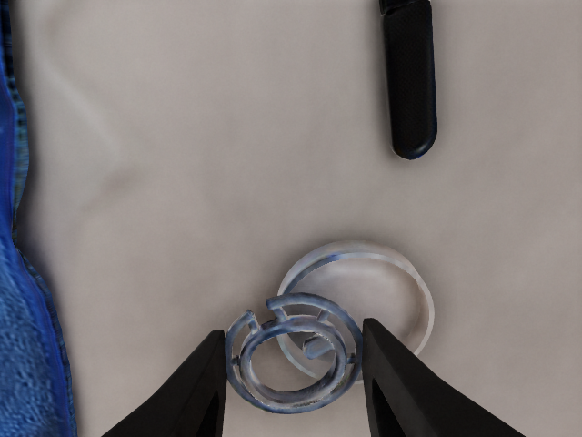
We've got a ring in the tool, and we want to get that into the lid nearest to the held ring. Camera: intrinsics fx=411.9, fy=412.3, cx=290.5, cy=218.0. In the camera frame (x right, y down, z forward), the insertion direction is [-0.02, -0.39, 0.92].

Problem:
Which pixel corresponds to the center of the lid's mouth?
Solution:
[354, 323]
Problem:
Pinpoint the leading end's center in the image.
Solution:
[291, 353]
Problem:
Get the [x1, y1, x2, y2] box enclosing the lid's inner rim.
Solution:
[279, 257, 428, 381]
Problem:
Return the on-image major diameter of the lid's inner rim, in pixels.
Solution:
150
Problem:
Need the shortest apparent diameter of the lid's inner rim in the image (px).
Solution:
122
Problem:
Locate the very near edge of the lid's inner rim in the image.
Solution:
[347, 257]
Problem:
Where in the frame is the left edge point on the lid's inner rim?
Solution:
[280, 333]
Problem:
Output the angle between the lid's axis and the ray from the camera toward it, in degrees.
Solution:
38
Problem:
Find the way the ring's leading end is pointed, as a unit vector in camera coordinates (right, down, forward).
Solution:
[-0.01, -0.38, 0.93]
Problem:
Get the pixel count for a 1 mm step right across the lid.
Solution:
3.4
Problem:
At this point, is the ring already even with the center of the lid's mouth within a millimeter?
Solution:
No
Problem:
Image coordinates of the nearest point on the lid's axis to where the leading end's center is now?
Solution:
[361, 349]
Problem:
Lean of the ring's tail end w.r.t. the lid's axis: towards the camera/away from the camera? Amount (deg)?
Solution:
1 deg towards
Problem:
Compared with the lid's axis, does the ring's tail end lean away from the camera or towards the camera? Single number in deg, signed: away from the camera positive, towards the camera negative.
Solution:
-1
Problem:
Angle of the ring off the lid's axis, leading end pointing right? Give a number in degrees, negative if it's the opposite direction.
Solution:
0
